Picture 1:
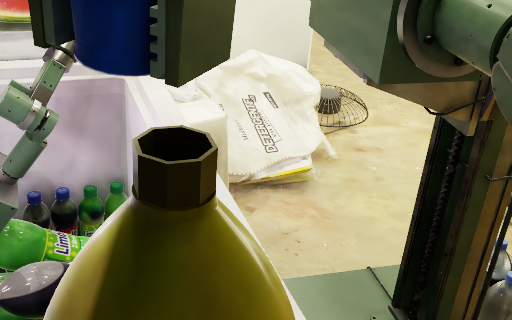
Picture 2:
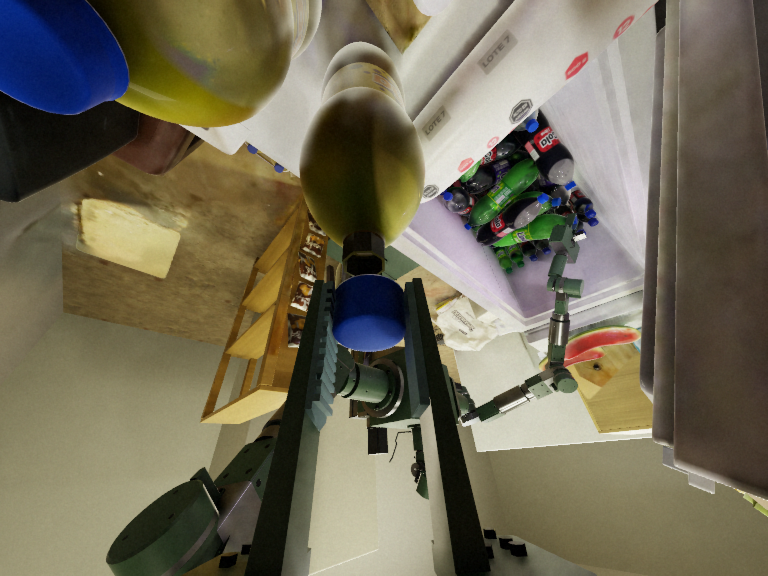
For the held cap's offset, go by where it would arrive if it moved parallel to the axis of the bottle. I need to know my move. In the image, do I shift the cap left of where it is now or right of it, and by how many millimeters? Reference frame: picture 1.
Right of it, 10.2 mm
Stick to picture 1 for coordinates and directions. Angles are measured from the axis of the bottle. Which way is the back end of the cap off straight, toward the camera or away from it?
Toward the camera, by 6°.
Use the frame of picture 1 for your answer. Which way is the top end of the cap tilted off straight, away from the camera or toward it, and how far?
Toward the camera, 6 degrees
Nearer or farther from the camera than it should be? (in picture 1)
nearer
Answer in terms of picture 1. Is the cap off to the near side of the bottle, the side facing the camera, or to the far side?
near
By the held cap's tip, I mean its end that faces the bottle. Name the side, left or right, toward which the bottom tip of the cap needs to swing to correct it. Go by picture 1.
left
